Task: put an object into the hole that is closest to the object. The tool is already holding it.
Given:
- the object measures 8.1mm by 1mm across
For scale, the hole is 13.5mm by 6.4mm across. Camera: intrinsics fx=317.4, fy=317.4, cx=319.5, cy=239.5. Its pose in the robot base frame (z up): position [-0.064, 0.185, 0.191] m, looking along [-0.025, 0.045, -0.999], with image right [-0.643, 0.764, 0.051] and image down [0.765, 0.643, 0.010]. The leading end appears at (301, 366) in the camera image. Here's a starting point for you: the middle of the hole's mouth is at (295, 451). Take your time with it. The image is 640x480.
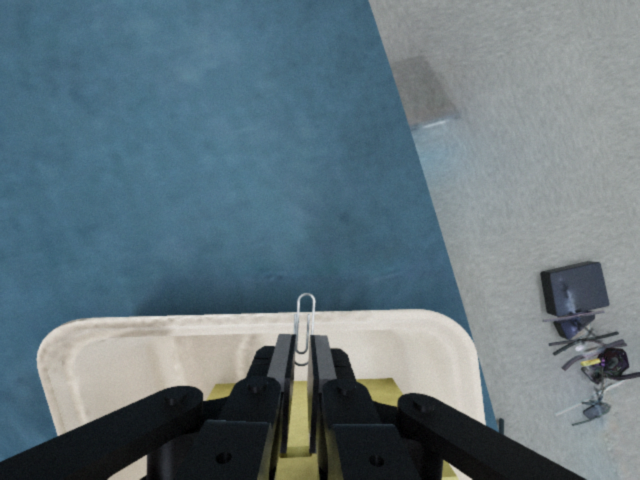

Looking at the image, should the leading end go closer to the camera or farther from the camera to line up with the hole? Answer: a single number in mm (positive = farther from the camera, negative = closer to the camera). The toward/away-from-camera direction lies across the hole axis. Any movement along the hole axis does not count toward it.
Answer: 0.5
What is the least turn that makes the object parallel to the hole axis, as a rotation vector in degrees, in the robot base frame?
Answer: [5, -5, 4]
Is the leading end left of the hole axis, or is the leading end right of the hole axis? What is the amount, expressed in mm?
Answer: right, 2.6 mm
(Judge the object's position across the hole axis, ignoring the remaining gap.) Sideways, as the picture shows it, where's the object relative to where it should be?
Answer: Too far right
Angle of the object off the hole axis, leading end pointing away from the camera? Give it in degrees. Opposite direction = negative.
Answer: 7.1
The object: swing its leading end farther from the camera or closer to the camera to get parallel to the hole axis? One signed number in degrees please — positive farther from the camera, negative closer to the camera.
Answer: -7.1
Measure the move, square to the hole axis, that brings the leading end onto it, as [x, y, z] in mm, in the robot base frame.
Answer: [1.7, -2.0, -0.4]
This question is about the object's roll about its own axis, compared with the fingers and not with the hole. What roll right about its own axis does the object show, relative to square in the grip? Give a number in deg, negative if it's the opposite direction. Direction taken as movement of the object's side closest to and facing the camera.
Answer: 6.2
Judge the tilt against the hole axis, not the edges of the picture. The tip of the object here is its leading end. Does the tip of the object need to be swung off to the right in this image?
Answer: Yes.
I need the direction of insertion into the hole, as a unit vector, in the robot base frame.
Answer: [0.76, 0.65, 0.00]
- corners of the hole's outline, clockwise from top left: (279, 447), (312, 445), (312, 456), (278, 458)
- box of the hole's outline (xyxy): [278, 445, 312, 458]
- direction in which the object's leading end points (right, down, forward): [-0.06, 0.99, 0.13]
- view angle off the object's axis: 60.8°
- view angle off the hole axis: 55.8°
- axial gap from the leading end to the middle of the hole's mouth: 34.5 mm
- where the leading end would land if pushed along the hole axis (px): (302, 452)
